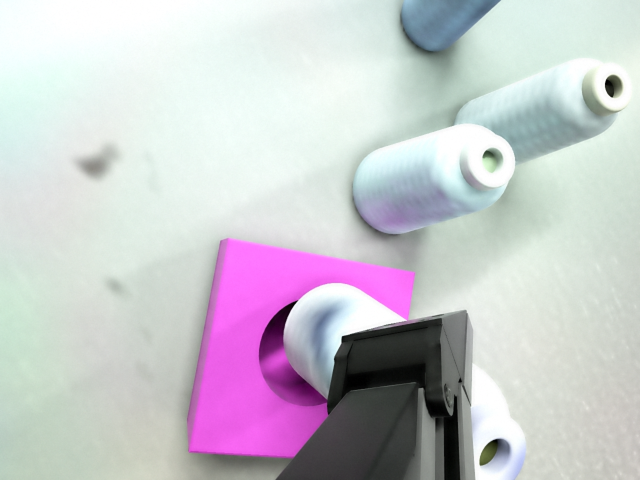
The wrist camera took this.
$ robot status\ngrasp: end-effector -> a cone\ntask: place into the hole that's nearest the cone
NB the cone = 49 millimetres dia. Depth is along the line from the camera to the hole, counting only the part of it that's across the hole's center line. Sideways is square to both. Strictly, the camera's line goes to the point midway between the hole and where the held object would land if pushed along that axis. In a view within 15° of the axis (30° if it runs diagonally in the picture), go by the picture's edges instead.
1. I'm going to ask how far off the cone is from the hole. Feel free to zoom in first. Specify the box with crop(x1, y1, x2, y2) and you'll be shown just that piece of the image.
crop(160, 140, 500, 480)
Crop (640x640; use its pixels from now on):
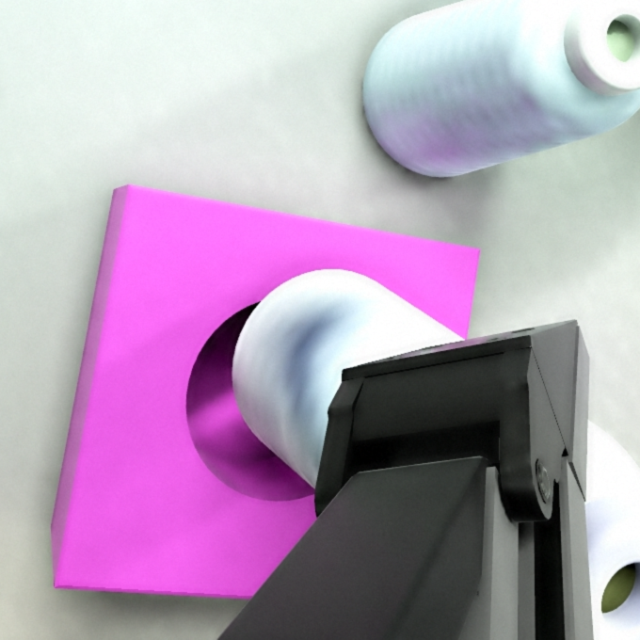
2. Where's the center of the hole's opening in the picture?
(286, 398)
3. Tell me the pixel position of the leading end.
(321, 361)
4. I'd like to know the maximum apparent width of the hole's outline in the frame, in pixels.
207 px
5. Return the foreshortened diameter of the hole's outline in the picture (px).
191 px
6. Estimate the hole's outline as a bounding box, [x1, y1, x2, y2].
[186, 297, 380, 501]
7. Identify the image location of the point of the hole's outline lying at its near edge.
(202, 347)
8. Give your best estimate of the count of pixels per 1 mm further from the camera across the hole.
3.6
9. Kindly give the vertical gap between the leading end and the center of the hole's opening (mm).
9.7 mm
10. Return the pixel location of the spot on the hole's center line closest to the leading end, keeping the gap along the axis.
(297, 406)
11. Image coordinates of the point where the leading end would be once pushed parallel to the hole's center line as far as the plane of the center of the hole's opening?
(310, 356)
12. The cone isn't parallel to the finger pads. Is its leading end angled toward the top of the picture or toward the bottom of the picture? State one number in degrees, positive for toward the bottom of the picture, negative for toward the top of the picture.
+0.1
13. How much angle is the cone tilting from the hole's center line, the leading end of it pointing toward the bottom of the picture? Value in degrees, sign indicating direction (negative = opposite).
-4.2
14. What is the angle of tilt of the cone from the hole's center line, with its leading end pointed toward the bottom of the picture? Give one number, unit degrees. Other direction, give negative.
-4.2
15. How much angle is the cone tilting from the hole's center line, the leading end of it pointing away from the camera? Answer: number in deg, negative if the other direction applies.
-6.6
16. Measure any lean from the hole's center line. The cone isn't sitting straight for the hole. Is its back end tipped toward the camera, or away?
Away
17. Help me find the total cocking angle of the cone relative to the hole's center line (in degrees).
7.8°
